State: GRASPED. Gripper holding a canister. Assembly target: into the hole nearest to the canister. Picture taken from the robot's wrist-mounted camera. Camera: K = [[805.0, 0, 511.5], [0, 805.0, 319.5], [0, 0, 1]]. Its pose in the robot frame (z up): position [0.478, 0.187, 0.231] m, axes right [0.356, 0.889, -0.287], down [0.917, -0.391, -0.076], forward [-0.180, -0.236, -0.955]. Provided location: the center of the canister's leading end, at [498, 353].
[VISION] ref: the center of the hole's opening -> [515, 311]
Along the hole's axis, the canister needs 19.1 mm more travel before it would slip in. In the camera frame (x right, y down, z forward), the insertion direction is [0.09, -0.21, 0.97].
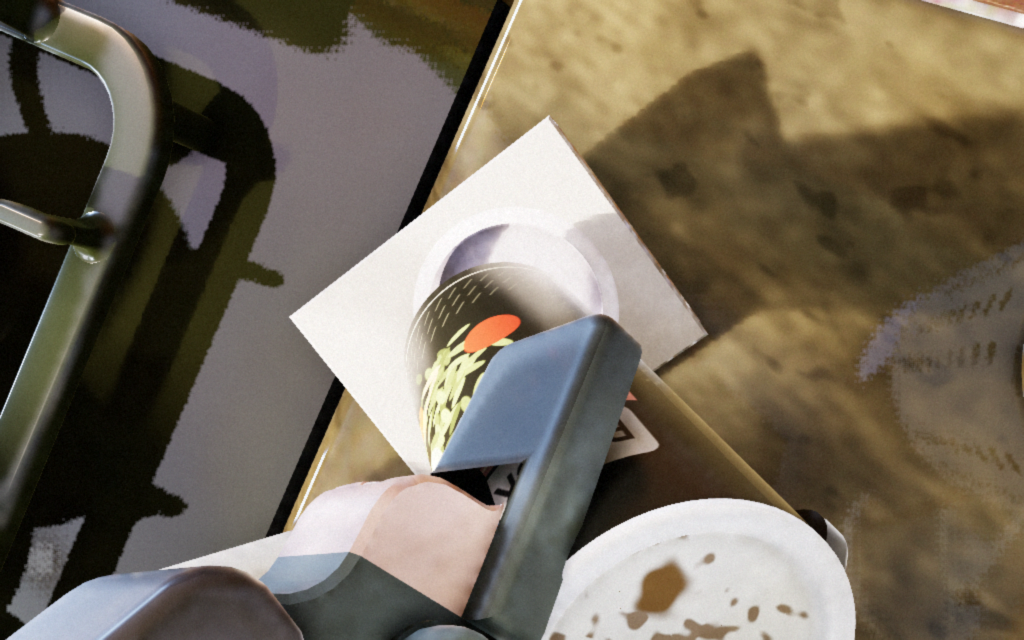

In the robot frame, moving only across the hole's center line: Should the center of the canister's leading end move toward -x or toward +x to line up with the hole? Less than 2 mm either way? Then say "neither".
-x
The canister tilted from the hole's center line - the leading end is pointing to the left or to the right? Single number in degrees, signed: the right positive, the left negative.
-18
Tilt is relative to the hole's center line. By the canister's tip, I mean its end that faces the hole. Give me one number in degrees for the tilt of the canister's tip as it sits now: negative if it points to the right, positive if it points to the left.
+18°
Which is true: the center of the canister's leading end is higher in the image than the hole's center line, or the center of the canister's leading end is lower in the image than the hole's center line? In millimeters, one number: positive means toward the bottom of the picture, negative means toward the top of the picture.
5.0
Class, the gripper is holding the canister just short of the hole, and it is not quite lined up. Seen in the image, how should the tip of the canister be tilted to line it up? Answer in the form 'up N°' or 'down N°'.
down 7°
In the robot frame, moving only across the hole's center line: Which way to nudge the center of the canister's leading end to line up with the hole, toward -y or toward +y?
+y
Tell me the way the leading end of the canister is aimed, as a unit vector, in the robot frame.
[-0.53, -0.29, -0.79]
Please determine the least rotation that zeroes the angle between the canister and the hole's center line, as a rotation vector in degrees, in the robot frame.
[13, -14, -3]
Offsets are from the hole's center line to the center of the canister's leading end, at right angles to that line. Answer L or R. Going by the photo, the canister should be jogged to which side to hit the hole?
R
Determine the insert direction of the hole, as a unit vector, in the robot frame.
[-0.34, -0.07, -0.94]
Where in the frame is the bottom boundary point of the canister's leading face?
[496, 439]
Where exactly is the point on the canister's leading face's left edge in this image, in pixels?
[402, 362]
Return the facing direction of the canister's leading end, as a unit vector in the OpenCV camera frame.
[-0.22, -0.32, 0.92]
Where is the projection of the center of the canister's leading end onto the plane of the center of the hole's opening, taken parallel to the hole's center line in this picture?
[507, 332]
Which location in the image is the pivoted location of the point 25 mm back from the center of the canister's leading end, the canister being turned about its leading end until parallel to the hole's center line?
[484, 388]
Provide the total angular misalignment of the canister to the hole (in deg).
19°
